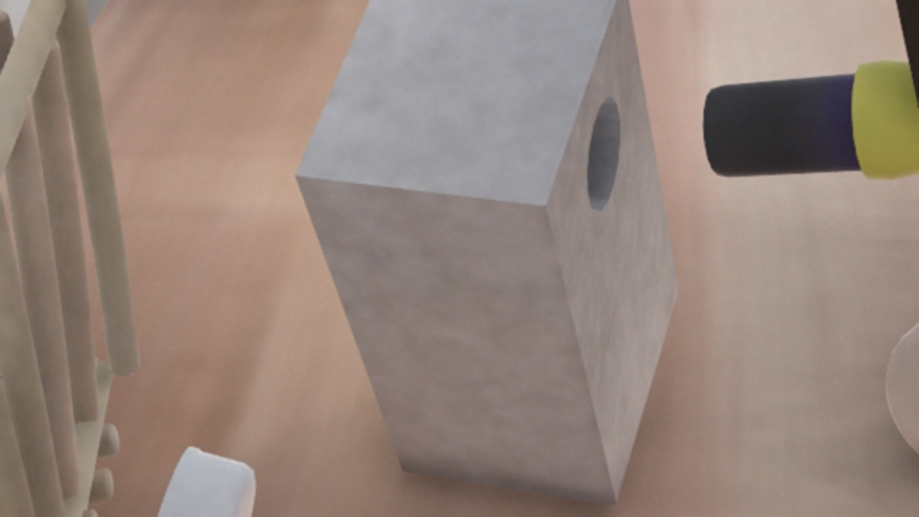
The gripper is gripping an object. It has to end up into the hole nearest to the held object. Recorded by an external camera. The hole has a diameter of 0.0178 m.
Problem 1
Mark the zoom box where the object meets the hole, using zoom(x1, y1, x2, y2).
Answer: zoom(479, 0, 919, 440)
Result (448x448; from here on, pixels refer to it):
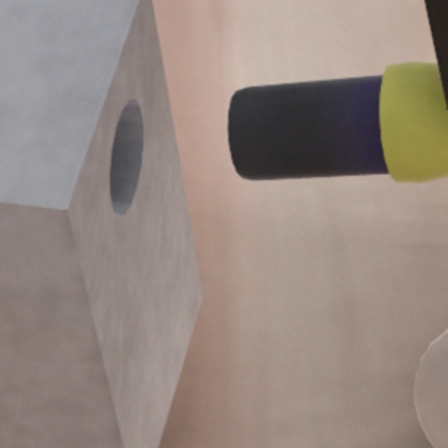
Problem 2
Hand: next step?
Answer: Swing the object's rear end 10° toward the bottom of the picture and 6° further from the camera, pivoting on its leading end. Shift the object 5.4 mm toward the bottom of the picture and 3.1 mm further from the camera. Then slide it straight in.
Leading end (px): [241, 134]
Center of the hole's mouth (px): [127, 158]
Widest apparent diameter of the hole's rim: 118 px
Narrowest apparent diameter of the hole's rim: 31 px
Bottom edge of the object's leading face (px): [243, 181]
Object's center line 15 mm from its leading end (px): [341, 127]
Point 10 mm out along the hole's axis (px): [191, 165]
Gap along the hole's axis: 17.7 mm
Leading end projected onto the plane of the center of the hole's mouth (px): [125, 121]
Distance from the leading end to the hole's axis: 6.2 mm
